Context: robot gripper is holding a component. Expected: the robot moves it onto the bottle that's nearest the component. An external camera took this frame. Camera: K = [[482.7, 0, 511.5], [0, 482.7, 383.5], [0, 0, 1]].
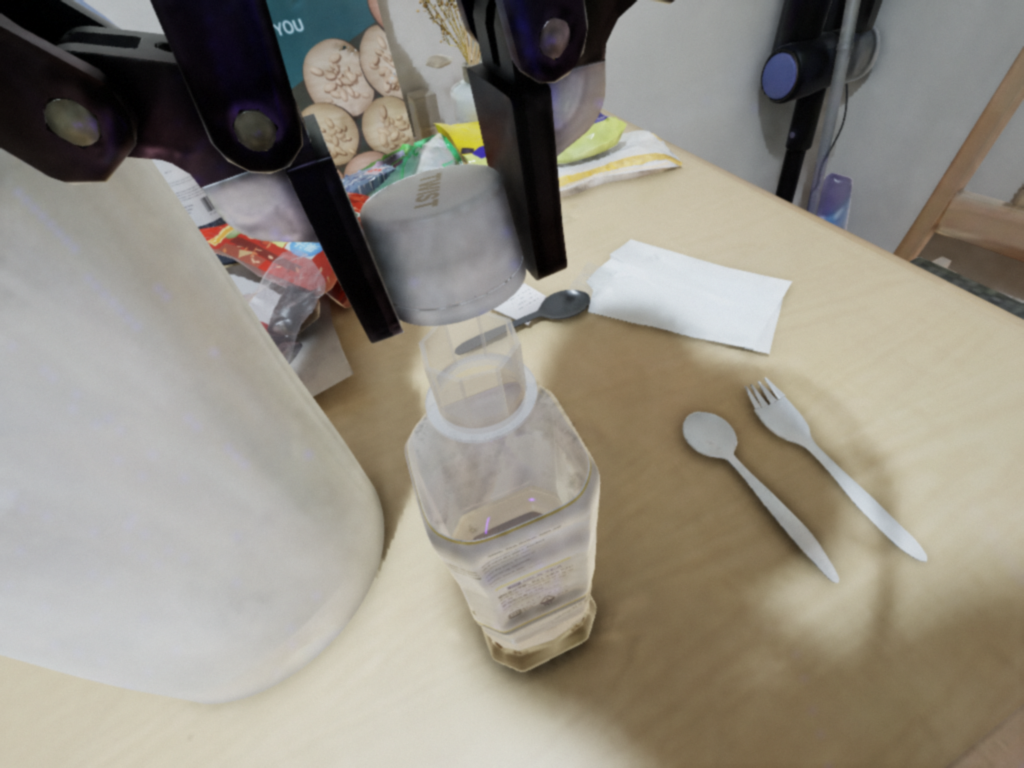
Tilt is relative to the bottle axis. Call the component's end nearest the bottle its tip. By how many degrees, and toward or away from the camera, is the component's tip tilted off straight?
8 degrees, toward the camera.
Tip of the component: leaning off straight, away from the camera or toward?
Toward
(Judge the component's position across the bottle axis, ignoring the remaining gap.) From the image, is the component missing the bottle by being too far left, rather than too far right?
No
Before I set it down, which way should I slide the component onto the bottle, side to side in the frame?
Left
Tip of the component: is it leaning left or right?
Right.
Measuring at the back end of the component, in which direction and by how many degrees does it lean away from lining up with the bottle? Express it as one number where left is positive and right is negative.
+4°
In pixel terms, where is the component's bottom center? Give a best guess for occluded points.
(457, 284)
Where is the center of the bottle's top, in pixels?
(468, 342)
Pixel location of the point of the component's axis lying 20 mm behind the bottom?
(430, 198)
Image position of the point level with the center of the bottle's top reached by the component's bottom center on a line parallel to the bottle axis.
(471, 341)
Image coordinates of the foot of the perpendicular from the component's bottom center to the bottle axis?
(454, 285)
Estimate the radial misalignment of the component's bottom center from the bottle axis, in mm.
1 mm
